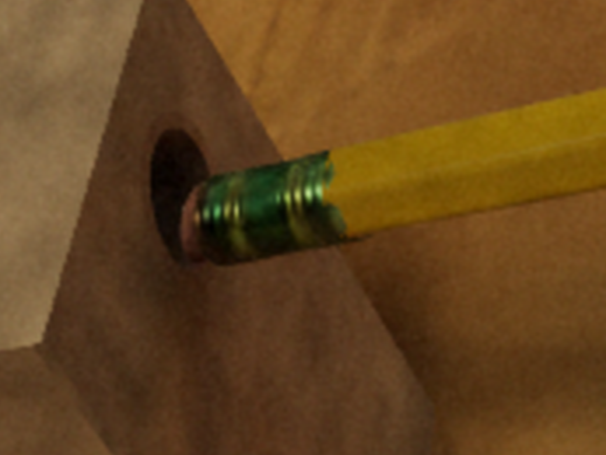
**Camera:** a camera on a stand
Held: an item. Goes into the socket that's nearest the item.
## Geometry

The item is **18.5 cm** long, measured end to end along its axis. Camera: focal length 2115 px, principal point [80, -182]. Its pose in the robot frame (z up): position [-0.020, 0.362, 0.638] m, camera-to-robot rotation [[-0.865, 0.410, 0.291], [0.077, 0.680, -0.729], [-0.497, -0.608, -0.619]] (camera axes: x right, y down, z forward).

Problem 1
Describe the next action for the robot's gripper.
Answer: Tilt the item's back end 13° away from the camera, pivoting on its leading end. Move the item 2.7 mm up in the image. Then guide it straight in.
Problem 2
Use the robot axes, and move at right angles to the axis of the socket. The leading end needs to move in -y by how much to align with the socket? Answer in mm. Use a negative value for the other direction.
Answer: 2.8
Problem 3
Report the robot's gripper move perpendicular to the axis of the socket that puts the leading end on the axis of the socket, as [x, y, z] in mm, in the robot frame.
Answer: [-0.6, -2.8, 0.7]
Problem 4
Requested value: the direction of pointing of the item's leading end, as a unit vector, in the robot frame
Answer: [0.92, -0.33, -0.20]
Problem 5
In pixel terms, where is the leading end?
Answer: [191, 227]
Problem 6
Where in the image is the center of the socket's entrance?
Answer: [184, 198]
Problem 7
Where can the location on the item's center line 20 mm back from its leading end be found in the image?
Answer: [366, 192]
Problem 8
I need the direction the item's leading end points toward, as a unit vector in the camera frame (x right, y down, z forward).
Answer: [-0.72, 0.28, 0.63]
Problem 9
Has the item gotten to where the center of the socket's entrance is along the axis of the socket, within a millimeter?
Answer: Yes
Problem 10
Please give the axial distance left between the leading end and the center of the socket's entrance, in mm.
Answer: 0.7 mm
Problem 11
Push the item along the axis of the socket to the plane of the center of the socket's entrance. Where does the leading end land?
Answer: [185, 229]
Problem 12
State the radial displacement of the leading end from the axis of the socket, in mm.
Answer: 2.9 mm
